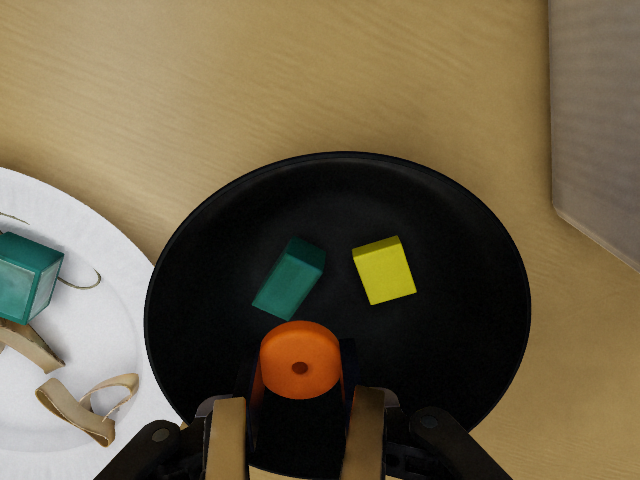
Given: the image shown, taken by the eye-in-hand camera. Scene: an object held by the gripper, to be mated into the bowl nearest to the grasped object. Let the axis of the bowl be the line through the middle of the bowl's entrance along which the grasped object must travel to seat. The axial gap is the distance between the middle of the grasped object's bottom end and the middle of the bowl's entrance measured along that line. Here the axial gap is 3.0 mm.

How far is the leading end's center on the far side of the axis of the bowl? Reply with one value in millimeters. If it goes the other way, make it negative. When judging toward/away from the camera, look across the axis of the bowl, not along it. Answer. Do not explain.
+0.6
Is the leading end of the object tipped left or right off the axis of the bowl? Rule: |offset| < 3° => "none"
none
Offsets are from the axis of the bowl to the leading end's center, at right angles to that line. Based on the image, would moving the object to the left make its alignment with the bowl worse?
Yes
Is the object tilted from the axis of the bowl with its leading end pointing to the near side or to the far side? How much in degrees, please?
near side, 2°
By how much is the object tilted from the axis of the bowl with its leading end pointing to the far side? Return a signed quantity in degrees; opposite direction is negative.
-2
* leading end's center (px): [300, 353]
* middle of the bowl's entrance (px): [339, 345]
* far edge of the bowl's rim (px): [344, 478]
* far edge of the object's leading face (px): [302, 384]
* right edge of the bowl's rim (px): [525, 334]
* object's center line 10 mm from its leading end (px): [299, 368]
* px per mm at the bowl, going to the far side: 1.9
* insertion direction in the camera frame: [-0.03, -0.38, 0.93]
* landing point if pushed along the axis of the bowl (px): [300, 348]
